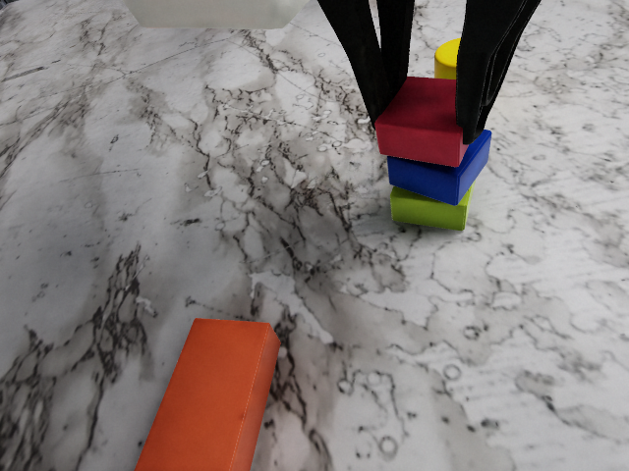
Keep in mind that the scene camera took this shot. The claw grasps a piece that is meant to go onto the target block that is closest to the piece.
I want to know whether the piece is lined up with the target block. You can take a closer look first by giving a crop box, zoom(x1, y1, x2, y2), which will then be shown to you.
zoom(330, 20, 550, 240)
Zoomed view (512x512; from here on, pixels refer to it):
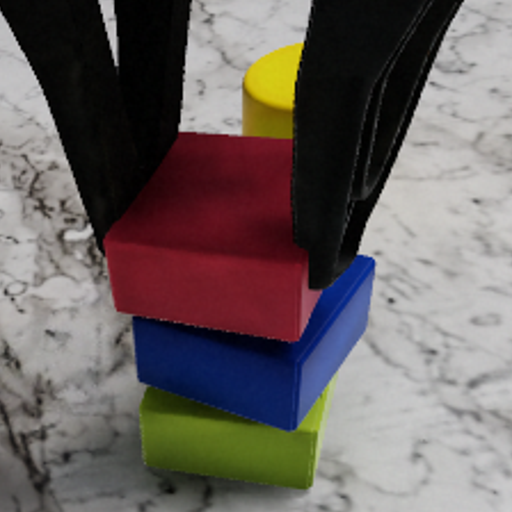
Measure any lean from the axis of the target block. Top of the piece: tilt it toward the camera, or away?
Away
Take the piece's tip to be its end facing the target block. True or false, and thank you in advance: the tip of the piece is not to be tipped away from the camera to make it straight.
True
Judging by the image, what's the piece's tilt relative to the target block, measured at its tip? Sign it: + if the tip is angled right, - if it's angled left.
2°
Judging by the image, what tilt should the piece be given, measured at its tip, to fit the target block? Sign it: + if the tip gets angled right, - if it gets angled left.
-2°
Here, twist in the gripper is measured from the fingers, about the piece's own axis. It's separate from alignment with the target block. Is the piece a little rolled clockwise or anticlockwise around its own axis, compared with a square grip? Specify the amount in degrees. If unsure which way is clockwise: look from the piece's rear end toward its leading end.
anticlockwise, 1°
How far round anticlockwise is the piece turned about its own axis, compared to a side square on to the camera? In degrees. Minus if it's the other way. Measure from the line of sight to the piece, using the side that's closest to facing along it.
-21
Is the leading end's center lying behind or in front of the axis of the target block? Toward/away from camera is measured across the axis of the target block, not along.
behind
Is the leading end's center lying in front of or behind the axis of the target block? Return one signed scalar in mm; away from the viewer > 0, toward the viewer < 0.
1
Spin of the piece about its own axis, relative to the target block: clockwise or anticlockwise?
anticlockwise
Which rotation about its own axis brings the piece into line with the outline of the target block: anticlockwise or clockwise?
clockwise
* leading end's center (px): x=233, y=268
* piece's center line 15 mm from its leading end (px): x=230, y=192
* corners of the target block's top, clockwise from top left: x=212, y=218, x=380, y=255, x=300, y=366, x=126, y=315
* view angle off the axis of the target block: 52°
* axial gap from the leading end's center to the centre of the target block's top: 3 mm
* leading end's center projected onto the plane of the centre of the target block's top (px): x=233, y=282
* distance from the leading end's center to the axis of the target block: 3 mm
